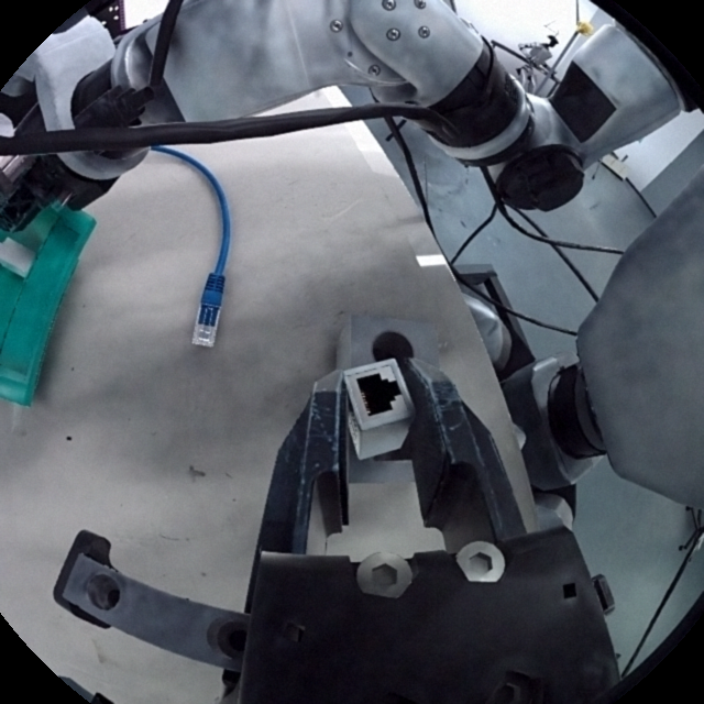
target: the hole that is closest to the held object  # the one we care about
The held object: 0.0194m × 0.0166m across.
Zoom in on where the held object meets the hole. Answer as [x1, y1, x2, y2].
[250, 330, 460, 540]
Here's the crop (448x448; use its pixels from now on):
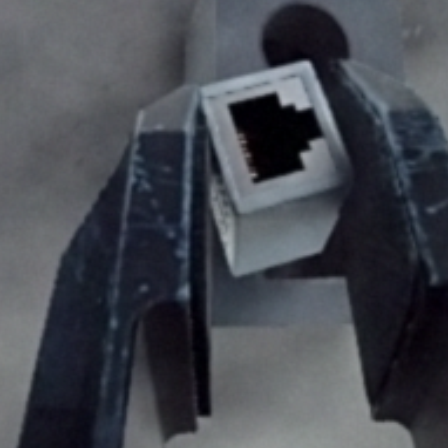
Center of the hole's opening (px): [311, 222]
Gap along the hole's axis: 5.7 mm
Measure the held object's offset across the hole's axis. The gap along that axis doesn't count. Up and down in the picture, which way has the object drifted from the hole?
Up
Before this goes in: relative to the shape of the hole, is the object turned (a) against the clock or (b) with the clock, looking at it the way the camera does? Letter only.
a
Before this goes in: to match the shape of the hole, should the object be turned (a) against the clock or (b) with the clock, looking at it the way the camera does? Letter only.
b
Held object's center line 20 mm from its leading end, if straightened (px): [299, 203]
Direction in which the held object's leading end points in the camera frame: [0.01, 0.55, 0.84]
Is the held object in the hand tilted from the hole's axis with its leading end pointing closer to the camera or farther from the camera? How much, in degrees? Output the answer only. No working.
9.1 deg farther
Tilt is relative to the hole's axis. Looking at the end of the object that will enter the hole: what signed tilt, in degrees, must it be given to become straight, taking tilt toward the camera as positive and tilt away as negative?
9.1°
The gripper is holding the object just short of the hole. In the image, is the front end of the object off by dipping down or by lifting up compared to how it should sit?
down
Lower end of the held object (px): [262, 215]
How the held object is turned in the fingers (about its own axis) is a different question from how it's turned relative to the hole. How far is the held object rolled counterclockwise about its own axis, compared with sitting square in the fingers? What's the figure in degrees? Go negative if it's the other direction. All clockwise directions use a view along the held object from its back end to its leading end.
15.2
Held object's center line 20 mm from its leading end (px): [268, 174]
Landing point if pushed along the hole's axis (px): [254, 218]
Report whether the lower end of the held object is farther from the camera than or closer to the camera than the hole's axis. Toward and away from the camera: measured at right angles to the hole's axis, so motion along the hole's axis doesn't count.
Closer
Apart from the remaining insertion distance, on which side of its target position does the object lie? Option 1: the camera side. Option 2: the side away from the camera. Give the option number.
1
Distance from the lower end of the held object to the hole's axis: 11.6 mm
